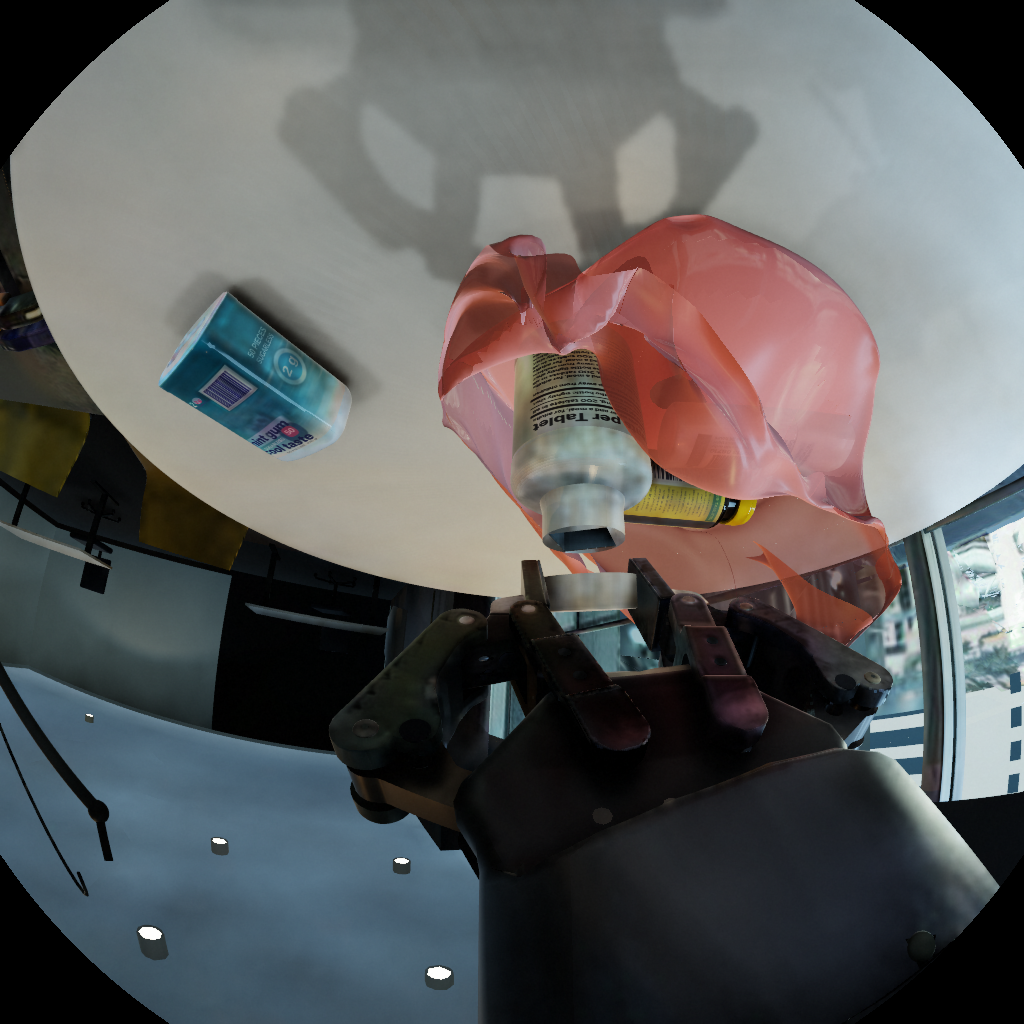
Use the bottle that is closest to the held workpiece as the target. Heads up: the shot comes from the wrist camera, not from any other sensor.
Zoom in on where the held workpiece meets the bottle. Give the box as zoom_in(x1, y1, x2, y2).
zoom_in(470, 510, 650, 690)
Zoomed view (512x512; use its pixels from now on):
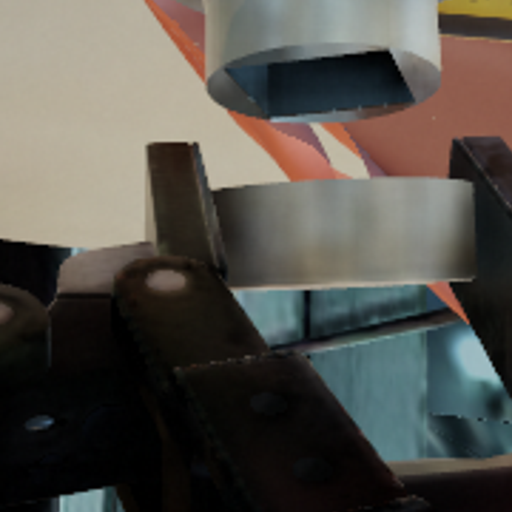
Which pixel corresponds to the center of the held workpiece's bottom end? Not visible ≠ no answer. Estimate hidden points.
(330, 193)
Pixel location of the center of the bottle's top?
(324, 86)
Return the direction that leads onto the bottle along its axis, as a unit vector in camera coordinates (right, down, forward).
[0.03, -0.92, 0.40]
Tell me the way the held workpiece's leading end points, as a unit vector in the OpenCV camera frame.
[-0.01, -0.97, 0.24]
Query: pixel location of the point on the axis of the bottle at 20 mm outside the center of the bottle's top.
(328, 237)
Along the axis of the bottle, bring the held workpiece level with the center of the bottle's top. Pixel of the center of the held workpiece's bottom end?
(328, 117)
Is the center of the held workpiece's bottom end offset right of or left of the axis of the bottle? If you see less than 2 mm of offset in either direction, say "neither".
neither
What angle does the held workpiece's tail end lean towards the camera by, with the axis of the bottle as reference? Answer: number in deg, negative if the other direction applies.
-10
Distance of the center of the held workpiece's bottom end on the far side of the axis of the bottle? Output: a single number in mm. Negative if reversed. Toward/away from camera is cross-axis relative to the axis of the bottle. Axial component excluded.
12.8
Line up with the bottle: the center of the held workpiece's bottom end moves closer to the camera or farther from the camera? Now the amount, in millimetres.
Closer, 12.8 mm
